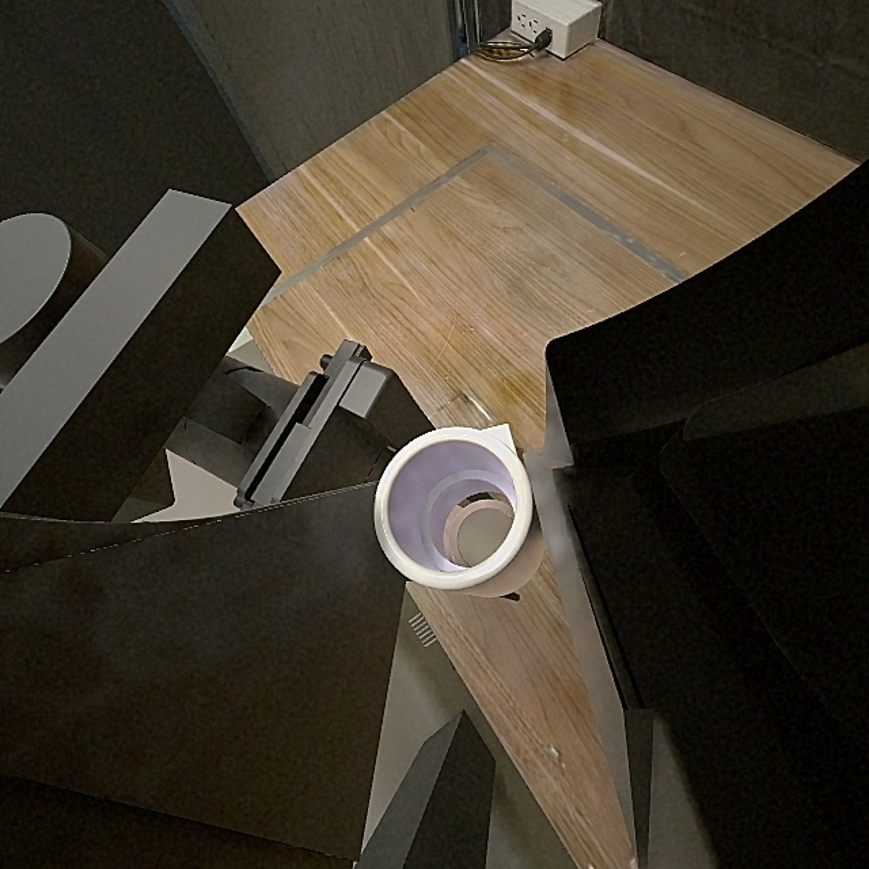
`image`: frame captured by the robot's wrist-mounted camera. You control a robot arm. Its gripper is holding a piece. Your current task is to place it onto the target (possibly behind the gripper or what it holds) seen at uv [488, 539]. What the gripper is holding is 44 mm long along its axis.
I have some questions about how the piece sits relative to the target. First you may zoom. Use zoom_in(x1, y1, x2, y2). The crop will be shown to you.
zoom_in(340, 440, 550, 650)
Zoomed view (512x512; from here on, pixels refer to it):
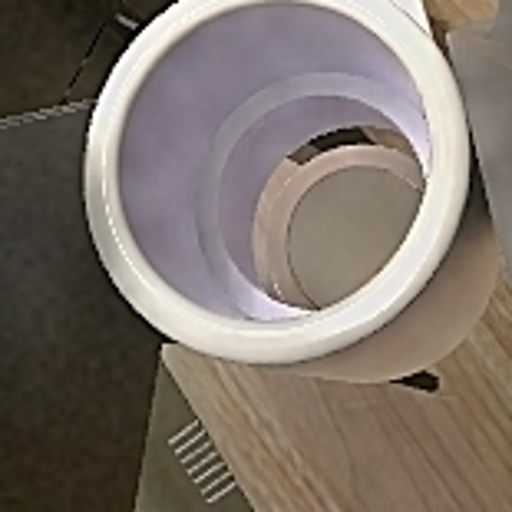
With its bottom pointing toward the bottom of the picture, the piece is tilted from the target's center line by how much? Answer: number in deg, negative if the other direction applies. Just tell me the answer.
4
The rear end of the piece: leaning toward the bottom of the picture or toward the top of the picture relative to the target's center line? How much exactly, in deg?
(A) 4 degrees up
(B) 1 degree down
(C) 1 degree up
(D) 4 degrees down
A
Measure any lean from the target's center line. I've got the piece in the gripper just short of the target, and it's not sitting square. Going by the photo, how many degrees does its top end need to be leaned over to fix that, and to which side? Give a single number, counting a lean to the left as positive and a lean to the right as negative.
-7°
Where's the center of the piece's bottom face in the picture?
(360, 235)
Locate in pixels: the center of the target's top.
(363, 243)
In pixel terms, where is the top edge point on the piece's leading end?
(355, 103)
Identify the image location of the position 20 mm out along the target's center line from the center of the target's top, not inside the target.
(353, 226)
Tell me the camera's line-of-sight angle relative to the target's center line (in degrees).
6
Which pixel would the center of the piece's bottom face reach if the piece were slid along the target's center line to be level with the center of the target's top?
(365, 244)
